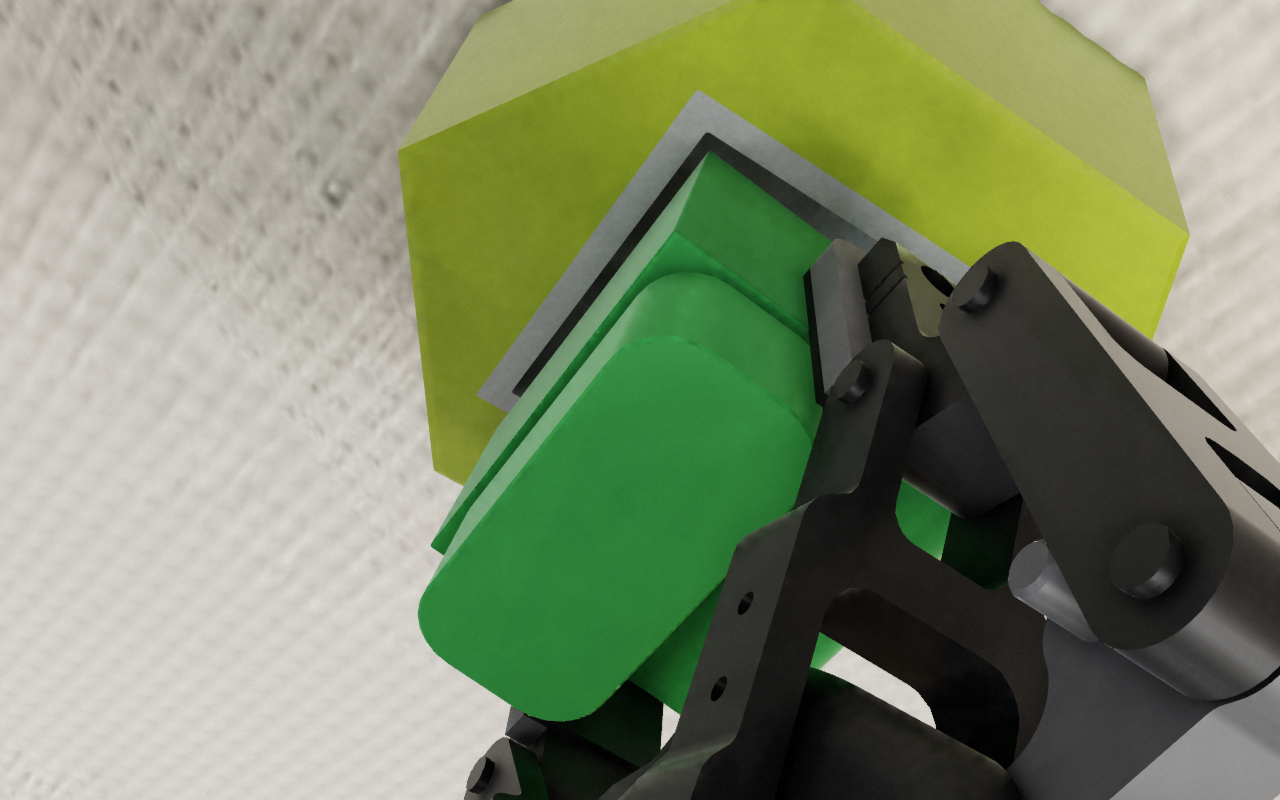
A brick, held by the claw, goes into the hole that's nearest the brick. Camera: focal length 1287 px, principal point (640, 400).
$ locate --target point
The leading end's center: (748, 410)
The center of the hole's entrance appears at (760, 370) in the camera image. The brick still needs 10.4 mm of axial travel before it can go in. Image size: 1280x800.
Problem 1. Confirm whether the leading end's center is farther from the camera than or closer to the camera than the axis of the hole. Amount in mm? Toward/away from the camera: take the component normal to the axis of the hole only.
farther, 0.3 mm
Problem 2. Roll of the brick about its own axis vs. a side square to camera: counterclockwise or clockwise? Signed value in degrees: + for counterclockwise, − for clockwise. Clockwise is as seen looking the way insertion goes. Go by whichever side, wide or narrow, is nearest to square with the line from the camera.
-27
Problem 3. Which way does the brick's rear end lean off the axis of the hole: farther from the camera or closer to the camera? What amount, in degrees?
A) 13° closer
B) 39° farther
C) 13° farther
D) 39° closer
A
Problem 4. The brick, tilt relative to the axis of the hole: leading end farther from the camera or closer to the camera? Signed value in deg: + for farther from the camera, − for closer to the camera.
13
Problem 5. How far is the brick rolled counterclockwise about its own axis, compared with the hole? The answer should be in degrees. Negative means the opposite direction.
-2
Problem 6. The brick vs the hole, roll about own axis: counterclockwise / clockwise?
clockwise
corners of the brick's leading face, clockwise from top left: (709, 149), (1027, 389), (781, 629), (494, 429)
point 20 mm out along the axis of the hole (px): (749, 449)
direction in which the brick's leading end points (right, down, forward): [0.17, -0.45, 0.88]
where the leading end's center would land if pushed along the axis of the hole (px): (754, 371)
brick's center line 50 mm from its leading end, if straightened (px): (712, 648)
